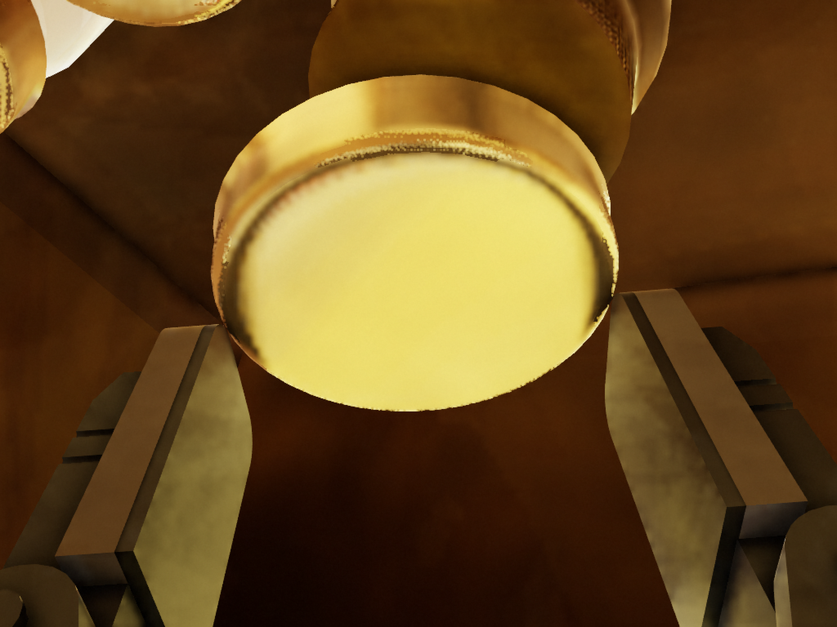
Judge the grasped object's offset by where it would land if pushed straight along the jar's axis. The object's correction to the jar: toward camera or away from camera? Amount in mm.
Toward camera, 10.4 mm.

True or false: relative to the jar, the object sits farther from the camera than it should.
True

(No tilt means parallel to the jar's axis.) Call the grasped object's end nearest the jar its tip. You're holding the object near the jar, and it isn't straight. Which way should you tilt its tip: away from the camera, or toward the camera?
toward

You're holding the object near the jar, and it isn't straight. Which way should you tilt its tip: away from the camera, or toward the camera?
toward

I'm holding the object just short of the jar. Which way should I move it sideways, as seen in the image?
Right.

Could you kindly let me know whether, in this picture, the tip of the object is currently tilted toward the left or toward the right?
The tip is tilted toward the left.

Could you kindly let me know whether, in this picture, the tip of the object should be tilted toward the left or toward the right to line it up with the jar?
The tip should be tilted toward the right.

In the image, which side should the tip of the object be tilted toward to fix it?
Right
